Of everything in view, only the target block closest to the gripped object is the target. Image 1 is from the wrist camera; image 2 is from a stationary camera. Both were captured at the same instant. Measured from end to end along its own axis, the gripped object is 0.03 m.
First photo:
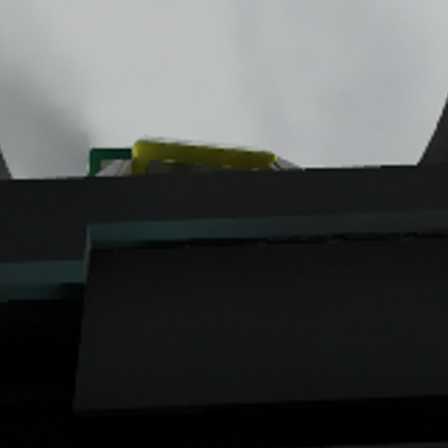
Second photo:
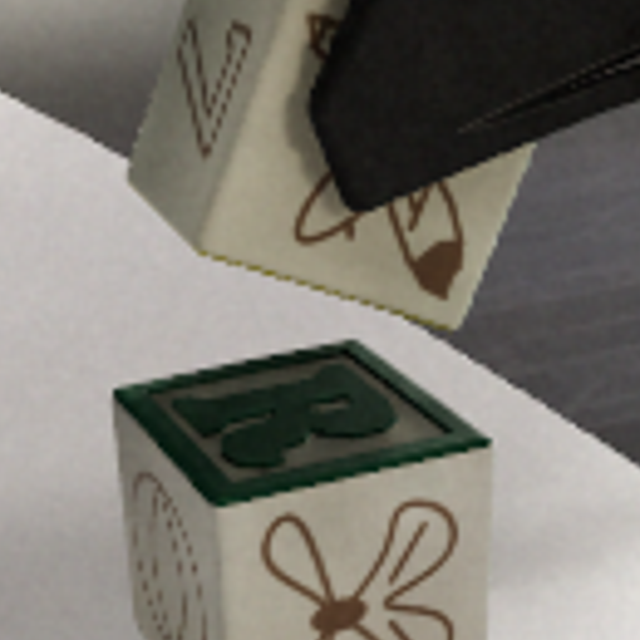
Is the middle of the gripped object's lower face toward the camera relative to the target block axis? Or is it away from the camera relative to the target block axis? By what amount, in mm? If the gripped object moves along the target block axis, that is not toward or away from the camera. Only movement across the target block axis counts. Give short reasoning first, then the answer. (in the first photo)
The first photo: leading end at (196, 210), target block at (143, 205)
The second photo: leading end at (283, 254), target block at (294, 409)
Let g be the gap along the axis, d the offset away from the first photo's camera, and s the offset to the right in the first photo
s ≈ 12.9 mm
In the first photo it looks -1.7 mm out along the axis: 0.31 g + 0.94 d - 0.1 s = -1.7
In the second photo it looks 16.4 mm out along the axis: 0.91 g - 0.15 d + 0.39 s = 16.4
Solving: g = 11.8 mm, d = -4.3 mm
So: toward, 4.3 mm
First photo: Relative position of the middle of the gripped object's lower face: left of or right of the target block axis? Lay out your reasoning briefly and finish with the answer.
Leading end at (196, 210), target block at (143, 205)
Gap along the axis ≈ 11.8 mm
Pushed straight on, it lands at (194, 227)
Its miss has a component of 51.1 px right
Scale that way ≈ 3.97 px/mm
Offset = 51.1 / 3.97 = 12.9 mm
So: right
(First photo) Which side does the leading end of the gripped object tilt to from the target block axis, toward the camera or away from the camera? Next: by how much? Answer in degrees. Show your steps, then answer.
Leading end at (196, 210)
10 mm back along its center line: (197, 216)
If it were straight, that would be at (198, 194)
The difference has a component of 20.2 px toward the camera
At about 4.85 px/mm, that's 20.2 / 4.85 = 4.2 mm
Its tail end leans asin(4.2 / 10) = 25° that way, so its leading end points away from the camera
So: away, 25°
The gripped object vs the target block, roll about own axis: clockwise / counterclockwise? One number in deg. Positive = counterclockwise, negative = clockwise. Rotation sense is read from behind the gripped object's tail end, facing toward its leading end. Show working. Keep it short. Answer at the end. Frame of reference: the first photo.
Across its leading end, its midline runs from (133, 203) to (259, 216)
Matched to the target block, that would run from (133, 211) to (259, 208)
So it's rolled about 6° clockwise
So: -6
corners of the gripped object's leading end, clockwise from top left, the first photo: (140, 134), (261, 146), (256, 291), (126, 278)
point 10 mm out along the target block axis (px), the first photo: (143, 191)
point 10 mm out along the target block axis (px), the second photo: (290, 316)
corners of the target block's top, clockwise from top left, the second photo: (105, 385), (360, 333), (502, 439), (212, 505)
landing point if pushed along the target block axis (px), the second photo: (288, 356)
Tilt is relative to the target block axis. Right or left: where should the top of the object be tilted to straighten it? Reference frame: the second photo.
left
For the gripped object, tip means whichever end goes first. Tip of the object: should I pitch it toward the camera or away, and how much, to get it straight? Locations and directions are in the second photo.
Away, 9°
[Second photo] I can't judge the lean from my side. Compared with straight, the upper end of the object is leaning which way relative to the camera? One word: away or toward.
away
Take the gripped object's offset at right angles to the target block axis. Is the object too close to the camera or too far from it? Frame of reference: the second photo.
Too far
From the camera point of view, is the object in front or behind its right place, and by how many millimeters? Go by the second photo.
Behind, 13.6 mm
